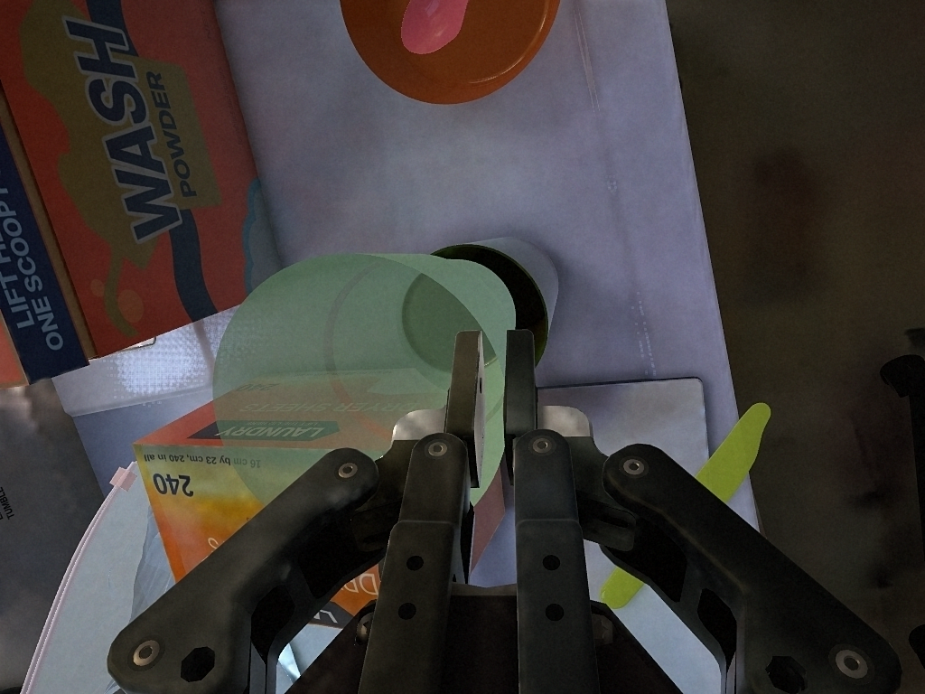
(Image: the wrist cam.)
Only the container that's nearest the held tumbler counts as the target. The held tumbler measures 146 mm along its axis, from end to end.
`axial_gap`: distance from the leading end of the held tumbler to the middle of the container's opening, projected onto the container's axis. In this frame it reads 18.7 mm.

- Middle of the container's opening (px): [469, 323]
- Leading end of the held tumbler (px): [458, 316]
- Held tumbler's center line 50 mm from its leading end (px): [435, 337]
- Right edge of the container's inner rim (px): [546, 328]
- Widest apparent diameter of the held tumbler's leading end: 114 px
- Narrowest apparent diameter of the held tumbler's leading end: 110 px
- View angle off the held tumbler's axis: 14°
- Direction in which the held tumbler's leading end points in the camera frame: [0.18, -0.20, 0.96]
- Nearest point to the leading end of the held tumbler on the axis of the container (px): [459, 332]
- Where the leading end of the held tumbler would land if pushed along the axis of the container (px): [469, 308]
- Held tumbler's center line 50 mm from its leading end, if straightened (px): [424, 346]
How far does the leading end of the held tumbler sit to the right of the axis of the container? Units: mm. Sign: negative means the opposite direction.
0
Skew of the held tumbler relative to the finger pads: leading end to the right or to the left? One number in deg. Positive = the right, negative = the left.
5
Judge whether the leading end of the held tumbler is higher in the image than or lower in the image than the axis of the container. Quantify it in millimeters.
Higher, 8 mm
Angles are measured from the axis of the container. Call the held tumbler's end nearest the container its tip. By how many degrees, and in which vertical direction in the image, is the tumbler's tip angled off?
4° down
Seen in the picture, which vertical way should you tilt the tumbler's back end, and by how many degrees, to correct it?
Down, 4°
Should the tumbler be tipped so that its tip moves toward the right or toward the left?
Its tip should move toward the right.
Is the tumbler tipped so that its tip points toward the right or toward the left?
Its tip points toward the left.
